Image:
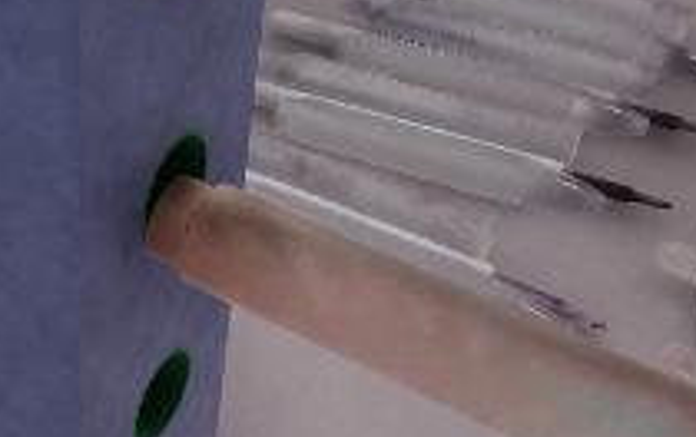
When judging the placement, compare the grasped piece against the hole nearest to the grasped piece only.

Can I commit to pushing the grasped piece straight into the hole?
Not yet. Tilt the grasped piece's tail end 3.0° toward the top of the picture and 2.9° nearer to the camera, pivoting on its leading end. Shift the grasped piece 2.7 mm toward the top of the picture and 2.4 mm further from the camera. Then slide it straight in.

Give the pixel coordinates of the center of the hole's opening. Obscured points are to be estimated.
(176, 190)

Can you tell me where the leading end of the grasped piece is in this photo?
(168, 215)

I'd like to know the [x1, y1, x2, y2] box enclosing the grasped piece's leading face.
[144, 175, 191, 254]

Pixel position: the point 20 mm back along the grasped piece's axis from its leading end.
(345, 296)

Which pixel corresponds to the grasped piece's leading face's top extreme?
(186, 175)

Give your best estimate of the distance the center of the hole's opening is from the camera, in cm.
10.9 cm

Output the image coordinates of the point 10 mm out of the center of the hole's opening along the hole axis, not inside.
(260, 222)

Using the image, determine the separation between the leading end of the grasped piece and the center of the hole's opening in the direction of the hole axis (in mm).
1.2

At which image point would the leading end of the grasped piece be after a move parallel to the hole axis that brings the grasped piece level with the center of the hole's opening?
(158, 211)
